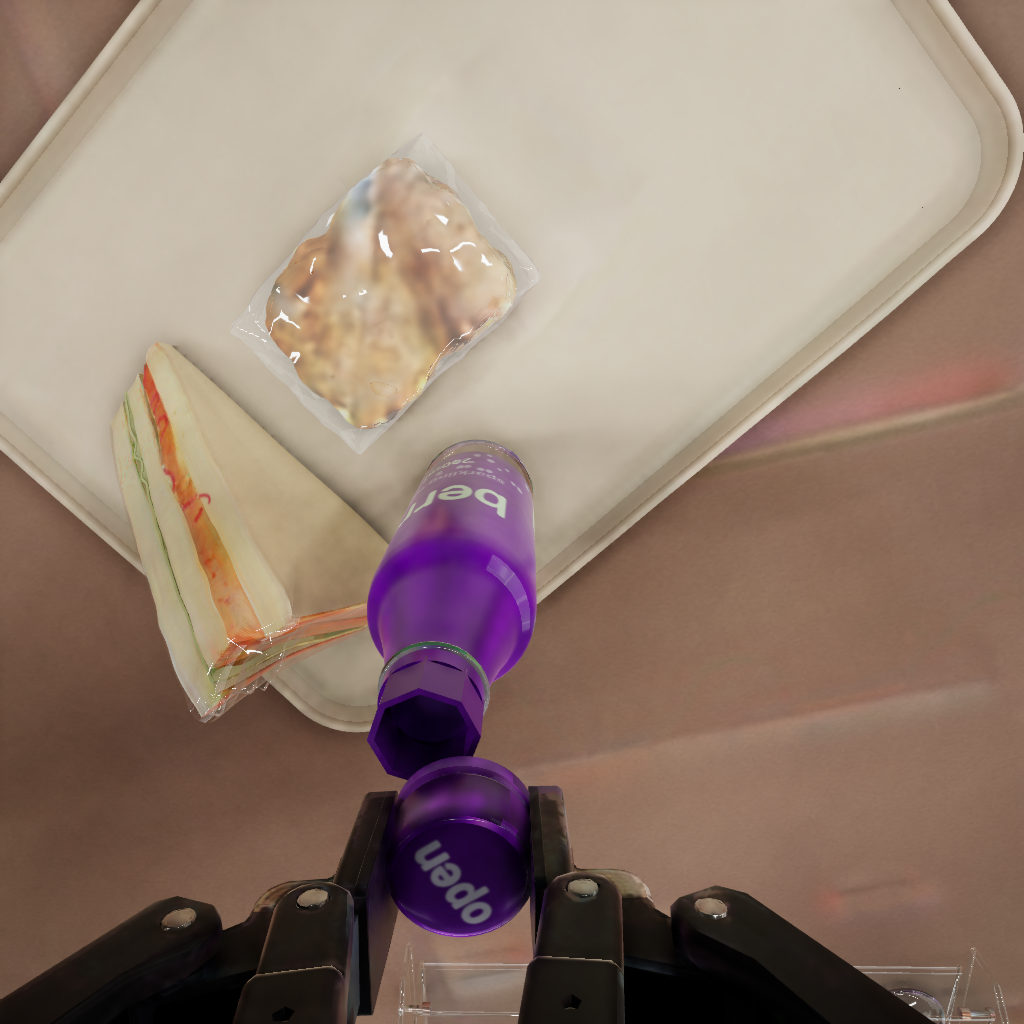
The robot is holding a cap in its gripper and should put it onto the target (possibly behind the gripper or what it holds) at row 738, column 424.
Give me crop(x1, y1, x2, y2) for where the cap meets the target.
crop(300, 620, 600, 920)
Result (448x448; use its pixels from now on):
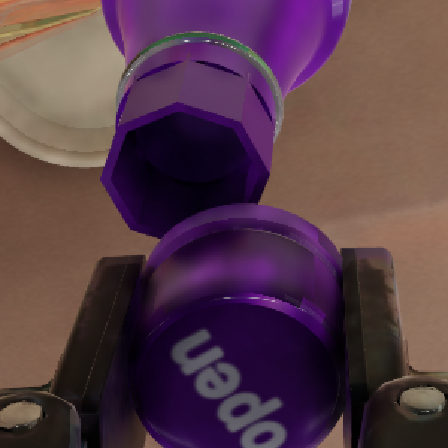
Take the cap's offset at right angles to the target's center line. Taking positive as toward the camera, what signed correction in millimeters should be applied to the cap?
+11.7 mm
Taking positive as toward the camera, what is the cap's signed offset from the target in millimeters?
-11.7 mm
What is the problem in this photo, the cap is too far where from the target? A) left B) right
B
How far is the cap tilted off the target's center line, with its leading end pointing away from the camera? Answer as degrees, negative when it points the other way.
3
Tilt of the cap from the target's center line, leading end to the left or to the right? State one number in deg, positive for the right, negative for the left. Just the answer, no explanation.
-1
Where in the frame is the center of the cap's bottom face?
(246, 296)
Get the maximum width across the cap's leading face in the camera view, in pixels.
212
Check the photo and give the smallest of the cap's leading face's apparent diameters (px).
181
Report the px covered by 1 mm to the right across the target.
7.1
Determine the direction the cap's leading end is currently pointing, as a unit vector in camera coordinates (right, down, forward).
[-0.01, -0.26, 0.96]
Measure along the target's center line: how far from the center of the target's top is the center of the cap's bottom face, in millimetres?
8.2 mm
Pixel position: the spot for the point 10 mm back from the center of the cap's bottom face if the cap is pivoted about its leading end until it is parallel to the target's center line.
(239, 349)
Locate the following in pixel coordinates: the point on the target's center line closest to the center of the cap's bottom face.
(177, 213)
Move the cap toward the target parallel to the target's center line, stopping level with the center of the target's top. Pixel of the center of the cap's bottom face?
(250, 257)
